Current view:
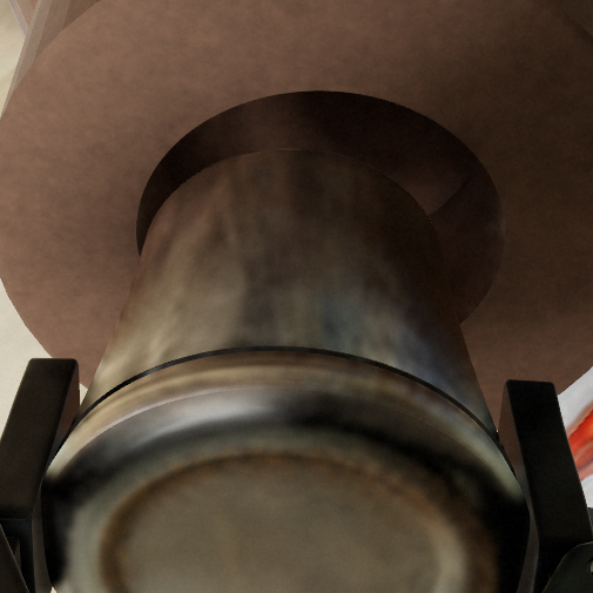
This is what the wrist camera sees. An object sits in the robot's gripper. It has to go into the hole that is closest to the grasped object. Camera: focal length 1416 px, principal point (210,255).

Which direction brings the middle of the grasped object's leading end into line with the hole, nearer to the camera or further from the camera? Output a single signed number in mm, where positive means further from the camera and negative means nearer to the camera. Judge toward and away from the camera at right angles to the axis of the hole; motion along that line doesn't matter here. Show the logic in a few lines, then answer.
Leading end at (291,267), hole at (318,243)
Gap along the axis ≈ 10.7 mm
Pushed straight in, it lands at (293,226)
Its miss has a component of 16.4 px nearer to the camera
Scale that way ≈ 4.56 px/mm
Offset = 16.4 / 4.56 = 3.6 mm
Answer: +3.6
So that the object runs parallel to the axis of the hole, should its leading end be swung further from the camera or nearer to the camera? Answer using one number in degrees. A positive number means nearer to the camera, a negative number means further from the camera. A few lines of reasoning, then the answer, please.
If it were straight, the object would be seen about 41° from end-on
It's seen about 40° from end-on
Its back end leans 41 - 40 = 1° nearer to the camera, so its leading end points further from the camera
Answer: +1
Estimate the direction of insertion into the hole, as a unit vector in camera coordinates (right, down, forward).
[0.07, -0.65, 0.76]
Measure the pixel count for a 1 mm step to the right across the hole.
5.9
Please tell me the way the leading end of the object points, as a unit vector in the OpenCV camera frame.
[0.07, -0.64, 0.77]
